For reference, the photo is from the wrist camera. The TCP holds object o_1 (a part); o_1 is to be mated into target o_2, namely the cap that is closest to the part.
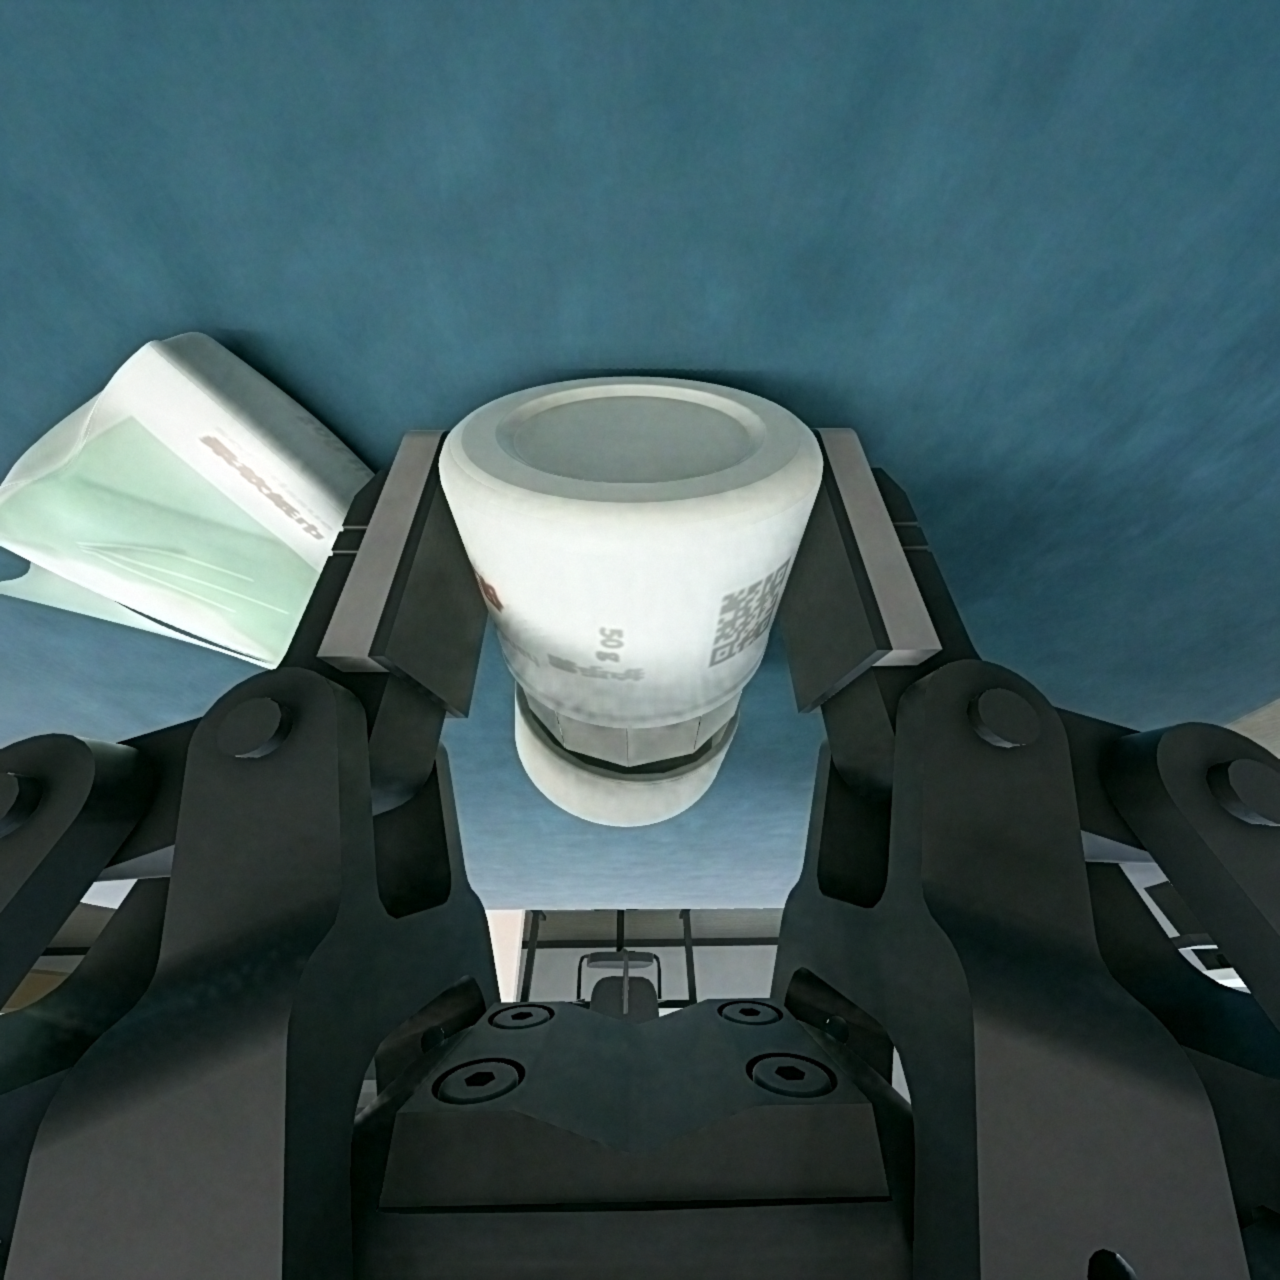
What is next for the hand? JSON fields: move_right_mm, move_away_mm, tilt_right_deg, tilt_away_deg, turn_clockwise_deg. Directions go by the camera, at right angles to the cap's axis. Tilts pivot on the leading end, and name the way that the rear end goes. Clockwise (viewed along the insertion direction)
{"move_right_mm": 0.0, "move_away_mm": 2.0, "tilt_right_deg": 8, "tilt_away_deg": 5, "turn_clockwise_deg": 0}
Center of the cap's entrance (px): (631, 679)
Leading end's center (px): (634, 665)
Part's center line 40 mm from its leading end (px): (632, 489)
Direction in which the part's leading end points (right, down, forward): [0.00, 0.68, 0.73]
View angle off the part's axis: 40 deg
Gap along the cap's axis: 6.7 mm
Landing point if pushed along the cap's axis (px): (630, 685)
